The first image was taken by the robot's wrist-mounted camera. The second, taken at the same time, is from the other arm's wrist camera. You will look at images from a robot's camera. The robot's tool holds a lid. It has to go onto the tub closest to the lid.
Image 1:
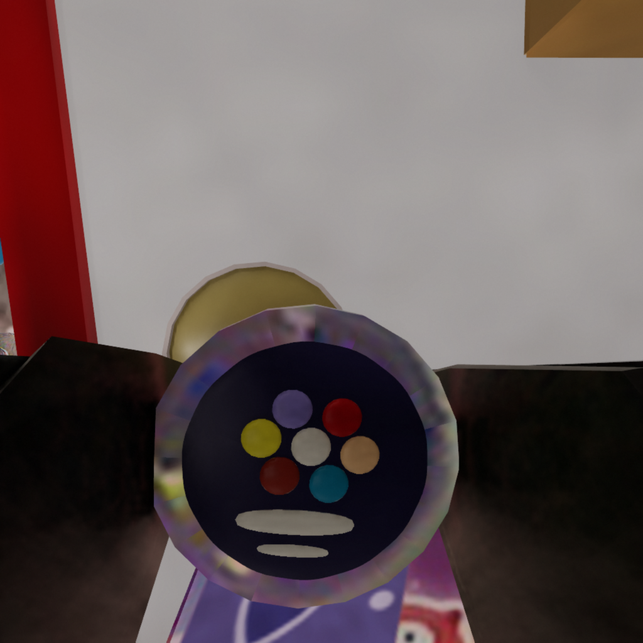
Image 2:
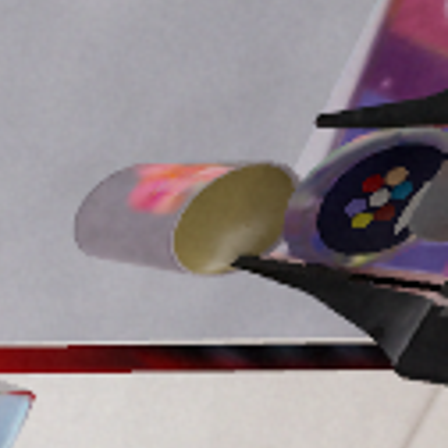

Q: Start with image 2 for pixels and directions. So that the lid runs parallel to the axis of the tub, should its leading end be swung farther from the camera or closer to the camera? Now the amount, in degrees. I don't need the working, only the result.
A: 2.1° closer
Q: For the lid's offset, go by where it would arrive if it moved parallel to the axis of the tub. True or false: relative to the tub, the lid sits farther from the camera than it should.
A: True
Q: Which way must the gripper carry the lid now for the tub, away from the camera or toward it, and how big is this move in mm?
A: Toward the camera, 8.8 mm.
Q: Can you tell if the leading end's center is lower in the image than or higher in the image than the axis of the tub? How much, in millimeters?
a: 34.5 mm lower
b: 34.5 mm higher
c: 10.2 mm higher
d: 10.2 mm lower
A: c
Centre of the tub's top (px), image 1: (260,358)
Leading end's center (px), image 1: (306,449)
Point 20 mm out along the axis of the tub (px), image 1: (250,382)
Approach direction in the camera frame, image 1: [-0.06, -0.13, 0.99]
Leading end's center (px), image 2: (365,199)
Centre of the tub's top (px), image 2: (236,221)
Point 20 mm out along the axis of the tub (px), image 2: (296,225)
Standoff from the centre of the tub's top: 28.1 mm
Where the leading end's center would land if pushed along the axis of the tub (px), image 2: (276,195)
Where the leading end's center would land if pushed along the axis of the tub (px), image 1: (303,396)
